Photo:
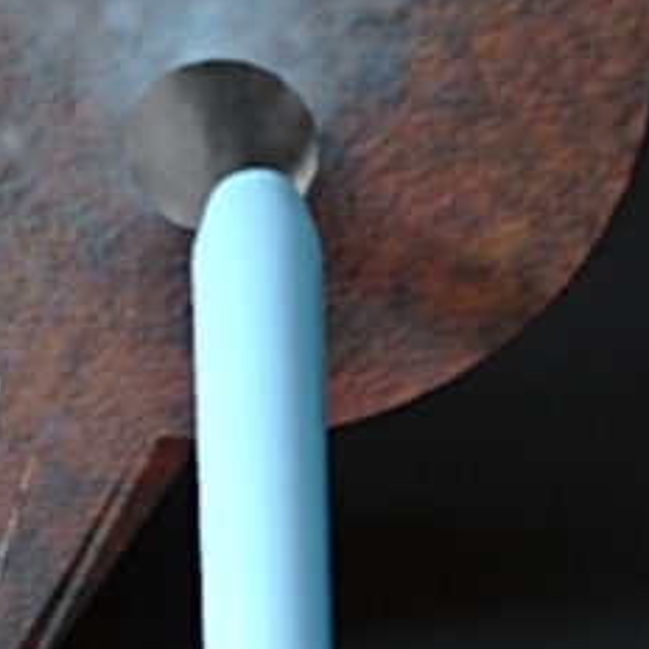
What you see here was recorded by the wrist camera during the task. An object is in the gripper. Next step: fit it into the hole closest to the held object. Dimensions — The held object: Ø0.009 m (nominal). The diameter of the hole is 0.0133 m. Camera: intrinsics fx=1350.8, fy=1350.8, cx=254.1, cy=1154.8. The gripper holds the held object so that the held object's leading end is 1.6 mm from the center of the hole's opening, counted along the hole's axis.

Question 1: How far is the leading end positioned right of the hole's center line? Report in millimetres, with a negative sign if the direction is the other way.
2.4
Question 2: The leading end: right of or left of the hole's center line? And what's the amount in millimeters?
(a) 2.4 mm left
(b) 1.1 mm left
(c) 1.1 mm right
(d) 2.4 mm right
d
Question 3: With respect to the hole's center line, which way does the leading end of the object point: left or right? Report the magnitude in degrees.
left, 1 degree
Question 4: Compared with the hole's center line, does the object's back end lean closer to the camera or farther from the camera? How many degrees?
farther, 4 degrees
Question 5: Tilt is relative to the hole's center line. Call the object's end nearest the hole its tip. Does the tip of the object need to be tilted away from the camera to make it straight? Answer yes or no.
yes
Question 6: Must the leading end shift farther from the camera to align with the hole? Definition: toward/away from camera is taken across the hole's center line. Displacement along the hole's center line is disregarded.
no
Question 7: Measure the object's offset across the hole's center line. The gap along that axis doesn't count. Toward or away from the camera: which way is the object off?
Away from the camera
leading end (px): (256, 210)
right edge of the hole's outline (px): (318, 150)
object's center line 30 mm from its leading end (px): (268, 611)
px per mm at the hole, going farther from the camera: 13.0
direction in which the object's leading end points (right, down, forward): [-0.03, -0.99, 0.10]
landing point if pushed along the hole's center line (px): (256, 190)
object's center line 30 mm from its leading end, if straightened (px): (261, 595)
